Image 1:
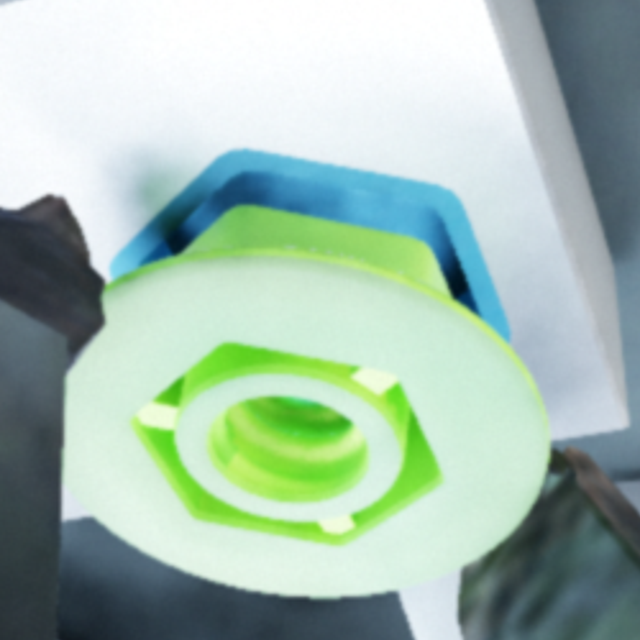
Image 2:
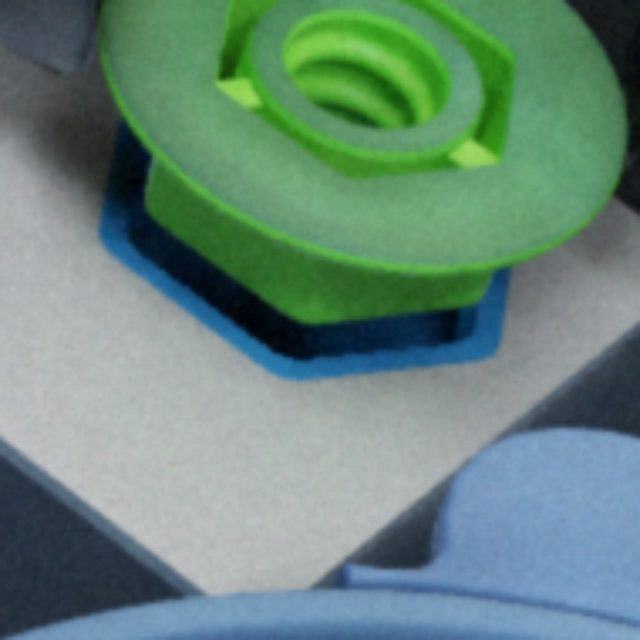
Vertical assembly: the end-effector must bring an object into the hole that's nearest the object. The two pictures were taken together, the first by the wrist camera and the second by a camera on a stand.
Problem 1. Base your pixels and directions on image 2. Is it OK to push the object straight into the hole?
Yes. It's lined up and straight, so guide it straight in.
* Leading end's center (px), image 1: x=306, y=332
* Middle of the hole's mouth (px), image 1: x=311, y=304
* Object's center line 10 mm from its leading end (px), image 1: x=291, y=431
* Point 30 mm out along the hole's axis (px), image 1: x=266, y=639
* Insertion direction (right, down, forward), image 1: [0.08, -0.69, 0.72]
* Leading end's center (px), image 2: x=322, y=194
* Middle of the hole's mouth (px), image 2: x=310, y=221
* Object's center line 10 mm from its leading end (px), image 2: x=360, y=89
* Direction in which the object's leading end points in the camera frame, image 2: [-0.21, 0.73, 0.65]
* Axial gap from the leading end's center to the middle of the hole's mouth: 2.9 mm
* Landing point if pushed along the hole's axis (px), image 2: x=311, y=224
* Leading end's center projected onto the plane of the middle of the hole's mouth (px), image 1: x=310, y=306
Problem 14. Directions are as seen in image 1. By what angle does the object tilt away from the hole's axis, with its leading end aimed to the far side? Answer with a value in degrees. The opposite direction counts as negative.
0
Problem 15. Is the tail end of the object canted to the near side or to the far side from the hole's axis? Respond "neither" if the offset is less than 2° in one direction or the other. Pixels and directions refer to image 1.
neither
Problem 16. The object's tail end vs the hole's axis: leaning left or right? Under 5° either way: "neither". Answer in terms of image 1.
neither
